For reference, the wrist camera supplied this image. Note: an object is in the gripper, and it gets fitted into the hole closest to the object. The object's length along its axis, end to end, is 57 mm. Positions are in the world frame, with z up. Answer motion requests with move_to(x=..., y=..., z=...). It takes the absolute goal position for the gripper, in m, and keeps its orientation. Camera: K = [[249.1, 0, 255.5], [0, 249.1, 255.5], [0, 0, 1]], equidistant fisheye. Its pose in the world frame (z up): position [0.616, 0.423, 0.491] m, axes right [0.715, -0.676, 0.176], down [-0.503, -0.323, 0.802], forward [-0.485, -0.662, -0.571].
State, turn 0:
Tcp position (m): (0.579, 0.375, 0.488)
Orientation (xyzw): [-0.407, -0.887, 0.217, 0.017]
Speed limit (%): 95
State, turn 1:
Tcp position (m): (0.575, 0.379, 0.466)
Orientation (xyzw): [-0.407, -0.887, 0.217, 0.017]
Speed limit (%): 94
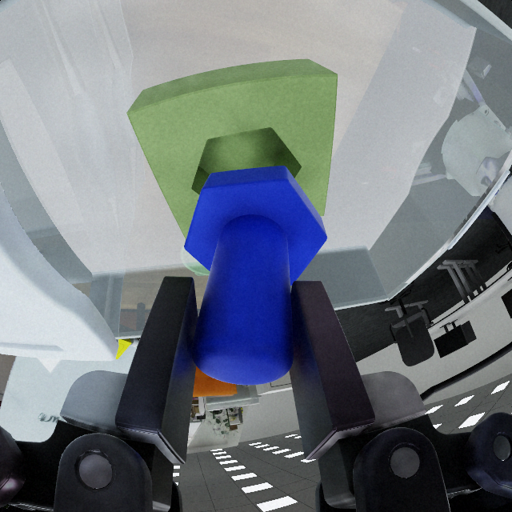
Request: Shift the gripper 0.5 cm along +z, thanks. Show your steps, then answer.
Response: Now at (0.575, 0.379, 0.466)
Move by (0.000, 0.000, 0.005)
x: 0.575 + 0.000 = 0.575
y: 0.379 + 0.000 = 0.379
z: 0.466 + 0.005 = 0.471
So: move_to(x=0.575, y=0.379, z=0.471)

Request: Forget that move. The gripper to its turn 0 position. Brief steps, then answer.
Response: Now at (0.575, 0.379, 0.466)
Move by (0.004, -0.004, 0.022)
x: 0.575 + 0.004 = 0.579
y: 0.379 - 0.004 = 0.375
z: 0.466 + 0.022 = 0.488
So: move_to(x=0.579, y=0.375, z=0.488)
